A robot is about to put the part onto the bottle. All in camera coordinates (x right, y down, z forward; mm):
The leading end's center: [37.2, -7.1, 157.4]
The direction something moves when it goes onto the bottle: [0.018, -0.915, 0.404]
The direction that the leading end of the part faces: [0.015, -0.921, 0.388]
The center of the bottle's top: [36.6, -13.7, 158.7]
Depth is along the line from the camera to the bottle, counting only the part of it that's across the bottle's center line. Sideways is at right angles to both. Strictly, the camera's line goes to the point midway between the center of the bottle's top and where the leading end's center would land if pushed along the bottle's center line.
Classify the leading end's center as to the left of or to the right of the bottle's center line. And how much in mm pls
0 mm
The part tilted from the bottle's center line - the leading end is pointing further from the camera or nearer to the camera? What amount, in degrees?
nearer, 1°
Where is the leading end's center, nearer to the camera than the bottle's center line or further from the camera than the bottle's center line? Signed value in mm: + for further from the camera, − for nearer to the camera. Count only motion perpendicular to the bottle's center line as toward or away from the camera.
2
